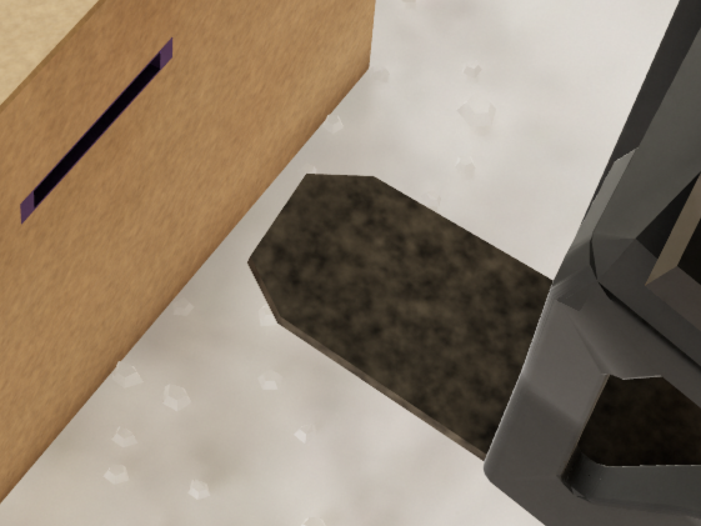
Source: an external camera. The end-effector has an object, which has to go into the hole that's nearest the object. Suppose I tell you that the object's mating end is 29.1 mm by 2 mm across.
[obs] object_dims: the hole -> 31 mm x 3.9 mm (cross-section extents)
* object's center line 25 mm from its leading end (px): [431, 314]

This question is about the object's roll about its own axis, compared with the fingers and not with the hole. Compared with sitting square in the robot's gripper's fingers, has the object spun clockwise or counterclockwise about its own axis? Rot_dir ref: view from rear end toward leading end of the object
counterclockwise
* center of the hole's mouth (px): [98, 128]
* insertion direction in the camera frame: [-0.84, -0.44, 0.32]

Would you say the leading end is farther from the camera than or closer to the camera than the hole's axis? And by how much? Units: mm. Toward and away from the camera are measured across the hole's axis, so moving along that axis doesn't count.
1 mm closer

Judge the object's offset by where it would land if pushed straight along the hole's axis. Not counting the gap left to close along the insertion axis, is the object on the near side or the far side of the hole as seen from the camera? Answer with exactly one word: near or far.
near
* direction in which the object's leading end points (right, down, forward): [-0.85, -0.53, 0.09]

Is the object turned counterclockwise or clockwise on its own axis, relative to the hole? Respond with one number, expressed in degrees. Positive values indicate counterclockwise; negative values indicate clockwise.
+2
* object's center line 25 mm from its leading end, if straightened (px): [431, 301]
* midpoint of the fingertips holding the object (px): [559, 400]

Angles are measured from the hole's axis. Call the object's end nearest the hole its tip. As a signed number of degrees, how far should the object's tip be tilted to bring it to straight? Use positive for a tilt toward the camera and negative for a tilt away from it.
-14°

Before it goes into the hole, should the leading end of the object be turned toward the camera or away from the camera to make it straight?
away
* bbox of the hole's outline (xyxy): [33, 51, 160, 208]
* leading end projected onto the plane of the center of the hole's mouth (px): [98, 121]
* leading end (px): [276, 217]
